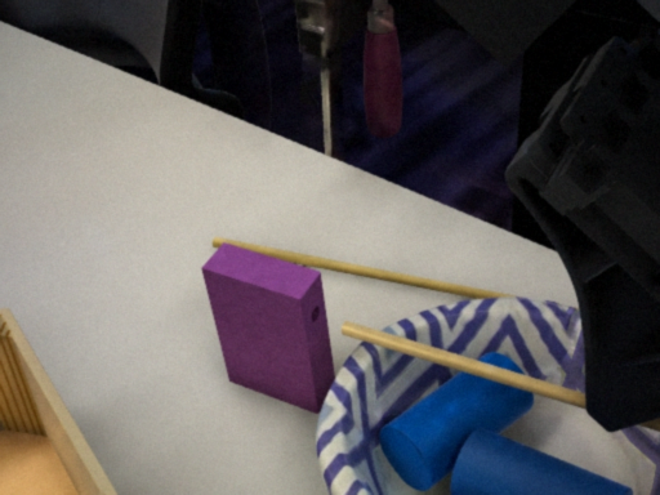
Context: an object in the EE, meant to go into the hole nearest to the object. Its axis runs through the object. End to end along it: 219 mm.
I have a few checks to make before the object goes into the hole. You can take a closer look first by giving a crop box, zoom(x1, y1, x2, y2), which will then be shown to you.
zoom(280, 260, 420, 400)
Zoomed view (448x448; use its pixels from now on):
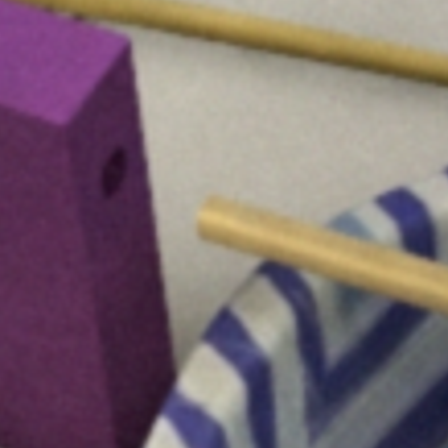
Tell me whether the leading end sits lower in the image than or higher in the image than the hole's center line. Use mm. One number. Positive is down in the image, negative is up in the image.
1.5
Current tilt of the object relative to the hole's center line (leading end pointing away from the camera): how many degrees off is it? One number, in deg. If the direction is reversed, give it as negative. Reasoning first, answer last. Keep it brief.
If it were straight, the object would be seen about 68° from end-on
It's seen about 69° from end-on
Its rear end leans 69 - 68 = 1° farther from the camera, so its leading end points closer to the camera
Final answer: -1
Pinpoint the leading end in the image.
(204, 215)
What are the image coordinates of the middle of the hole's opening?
(113, 172)
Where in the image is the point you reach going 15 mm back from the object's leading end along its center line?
(314, 249)
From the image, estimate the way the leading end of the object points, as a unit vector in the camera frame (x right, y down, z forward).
[-0.89, -0.24, 0.40]
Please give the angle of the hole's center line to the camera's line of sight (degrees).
66
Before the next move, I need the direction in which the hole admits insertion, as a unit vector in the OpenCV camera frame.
[-0.88, -0.25, 0.41]
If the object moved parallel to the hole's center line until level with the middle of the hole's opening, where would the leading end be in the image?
(95, 179)
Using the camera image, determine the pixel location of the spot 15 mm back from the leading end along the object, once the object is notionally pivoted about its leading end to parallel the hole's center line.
(313, 251)
